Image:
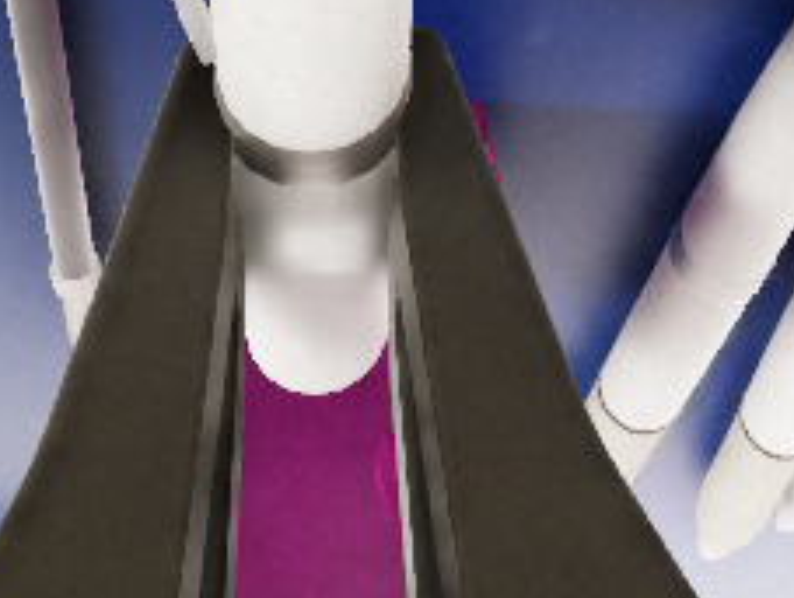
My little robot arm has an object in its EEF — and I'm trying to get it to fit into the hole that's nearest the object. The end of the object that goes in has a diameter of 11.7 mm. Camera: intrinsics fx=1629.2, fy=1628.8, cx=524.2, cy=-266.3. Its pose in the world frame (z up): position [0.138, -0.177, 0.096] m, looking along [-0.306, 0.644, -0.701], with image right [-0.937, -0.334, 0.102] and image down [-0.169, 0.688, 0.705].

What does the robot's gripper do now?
Swing the object's rear end 5 degrees to the left and 6 degrees further from the camera, pivoting on its leading end. Move the object 7.9 mm to the right and 3.4 mm nearer to the camera. Then push it straight in.

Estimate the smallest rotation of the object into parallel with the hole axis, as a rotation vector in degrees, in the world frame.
[4, 2, 6]

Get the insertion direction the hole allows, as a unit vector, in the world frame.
[-0.37, 0.93, 0.00]

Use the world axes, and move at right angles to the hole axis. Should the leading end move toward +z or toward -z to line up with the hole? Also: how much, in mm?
+z, 1.9 mm

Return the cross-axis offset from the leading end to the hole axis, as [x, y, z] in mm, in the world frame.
[-7.8, -3.1, 1.9]

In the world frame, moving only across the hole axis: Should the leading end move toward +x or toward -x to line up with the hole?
-x
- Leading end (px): [318, 321]
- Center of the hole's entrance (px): [446, 462]
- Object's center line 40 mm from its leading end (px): [310, 77]
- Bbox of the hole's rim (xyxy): [375, 391, 518, 538]
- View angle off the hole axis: 21 degrees
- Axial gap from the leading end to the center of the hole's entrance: 26.9 mm
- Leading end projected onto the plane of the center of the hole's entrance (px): [354, 451]
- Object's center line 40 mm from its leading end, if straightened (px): [237, 38]
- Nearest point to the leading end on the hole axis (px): [423, 333]
